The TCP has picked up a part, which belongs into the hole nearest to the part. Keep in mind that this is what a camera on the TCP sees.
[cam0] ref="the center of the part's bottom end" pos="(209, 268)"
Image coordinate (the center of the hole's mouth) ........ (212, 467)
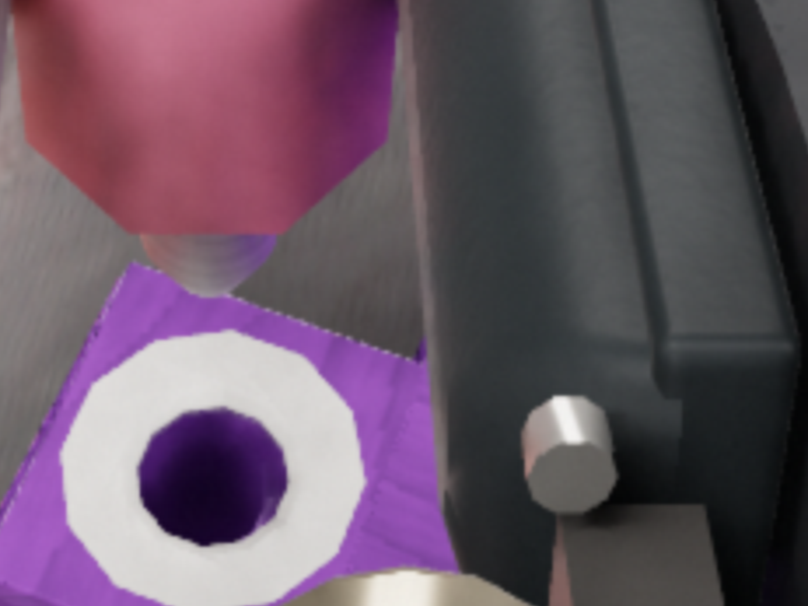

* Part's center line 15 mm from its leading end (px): (208, 133)
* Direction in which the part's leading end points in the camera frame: [-0.03, 0.63, 0.78]
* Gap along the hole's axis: 18 mm
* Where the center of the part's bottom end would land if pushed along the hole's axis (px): (211, 410)

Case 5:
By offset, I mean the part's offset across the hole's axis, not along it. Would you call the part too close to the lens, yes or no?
No

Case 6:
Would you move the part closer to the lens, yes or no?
Yes

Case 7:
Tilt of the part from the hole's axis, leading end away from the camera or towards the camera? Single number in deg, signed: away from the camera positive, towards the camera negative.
1

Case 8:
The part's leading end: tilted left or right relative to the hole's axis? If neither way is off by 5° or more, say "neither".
neither
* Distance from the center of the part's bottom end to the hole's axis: 4 mm
